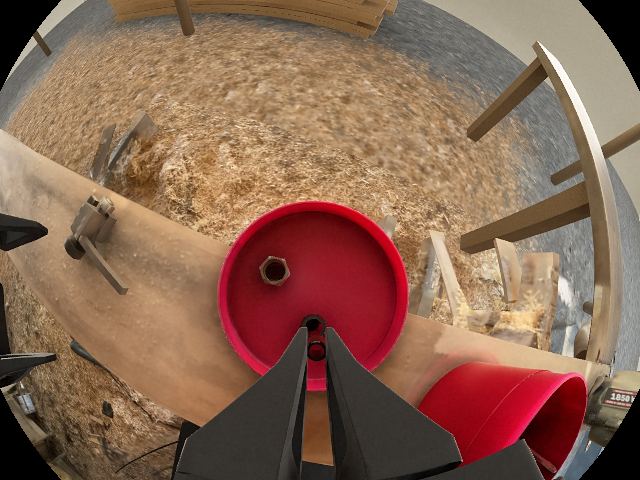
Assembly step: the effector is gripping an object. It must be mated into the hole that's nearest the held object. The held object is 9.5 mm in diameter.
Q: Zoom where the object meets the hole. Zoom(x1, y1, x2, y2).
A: zoom(270, 290, 370, 390)
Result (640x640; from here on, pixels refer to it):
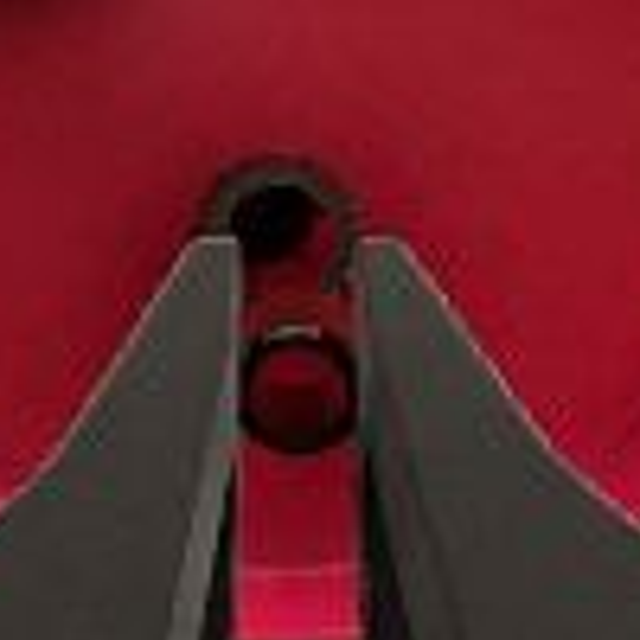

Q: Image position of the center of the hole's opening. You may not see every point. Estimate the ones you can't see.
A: (280,240)

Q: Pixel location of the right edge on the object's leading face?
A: (358,345)

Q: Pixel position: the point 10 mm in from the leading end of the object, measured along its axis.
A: (297,376)

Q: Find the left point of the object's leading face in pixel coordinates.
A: (235,345)

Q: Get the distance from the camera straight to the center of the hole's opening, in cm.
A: 14.2 cm

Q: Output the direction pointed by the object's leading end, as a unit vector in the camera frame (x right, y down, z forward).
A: [-0.02, 0.20, 0.98]

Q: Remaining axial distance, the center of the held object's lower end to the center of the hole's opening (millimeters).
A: Unclear from nearly end-on: about 6 to 21 mm. A side view would help.

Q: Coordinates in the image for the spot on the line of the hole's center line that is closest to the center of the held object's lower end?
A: (302,271)

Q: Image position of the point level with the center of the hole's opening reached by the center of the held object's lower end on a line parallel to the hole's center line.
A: (275,306)

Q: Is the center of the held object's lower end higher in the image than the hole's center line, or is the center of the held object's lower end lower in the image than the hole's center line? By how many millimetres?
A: 6.1 mm lower

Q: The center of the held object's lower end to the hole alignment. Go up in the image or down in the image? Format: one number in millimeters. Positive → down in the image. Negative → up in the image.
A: -6.1

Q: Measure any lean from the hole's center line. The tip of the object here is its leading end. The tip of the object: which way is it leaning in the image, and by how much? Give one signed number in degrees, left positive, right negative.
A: -6°

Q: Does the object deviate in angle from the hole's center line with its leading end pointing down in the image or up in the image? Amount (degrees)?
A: 1 degree up

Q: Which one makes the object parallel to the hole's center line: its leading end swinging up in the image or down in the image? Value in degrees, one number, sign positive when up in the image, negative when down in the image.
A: -1
